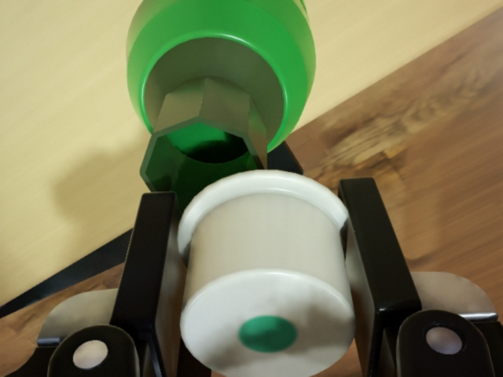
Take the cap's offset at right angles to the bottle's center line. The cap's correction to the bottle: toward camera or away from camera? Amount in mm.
Toward camera, 2.7 mm.
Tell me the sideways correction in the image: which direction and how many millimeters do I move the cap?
Left, 14.8 mm
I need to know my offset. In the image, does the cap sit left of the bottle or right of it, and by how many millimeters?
Right of it, 14.8 mm
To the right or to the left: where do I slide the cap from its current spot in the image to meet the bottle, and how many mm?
To the left, 14.8 mm
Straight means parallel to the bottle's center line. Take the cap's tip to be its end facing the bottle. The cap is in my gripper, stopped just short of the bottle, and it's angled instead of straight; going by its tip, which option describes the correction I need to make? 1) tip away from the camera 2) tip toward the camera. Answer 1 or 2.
1
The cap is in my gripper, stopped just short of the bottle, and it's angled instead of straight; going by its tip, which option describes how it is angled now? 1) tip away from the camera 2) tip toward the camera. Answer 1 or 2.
2
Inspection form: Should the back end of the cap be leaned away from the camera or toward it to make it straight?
The back end should be leaned 2° toward the camera.
